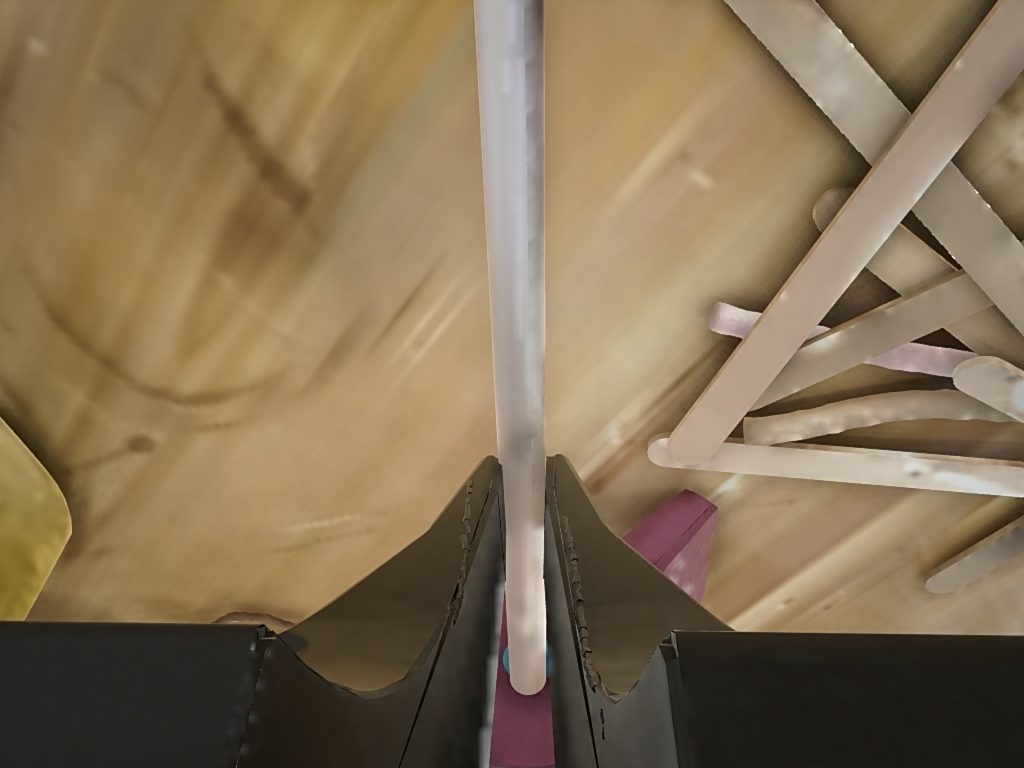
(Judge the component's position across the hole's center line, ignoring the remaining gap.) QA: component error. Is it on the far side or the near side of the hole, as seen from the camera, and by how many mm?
Near side, 6 mm
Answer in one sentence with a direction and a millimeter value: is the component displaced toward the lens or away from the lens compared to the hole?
It is displaced 6 mm toward the lens.
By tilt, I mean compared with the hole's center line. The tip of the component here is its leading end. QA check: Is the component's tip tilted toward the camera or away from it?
The tip is tilted 4° away from the camera.
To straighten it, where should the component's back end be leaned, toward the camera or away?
It should be leaned away from the camera.
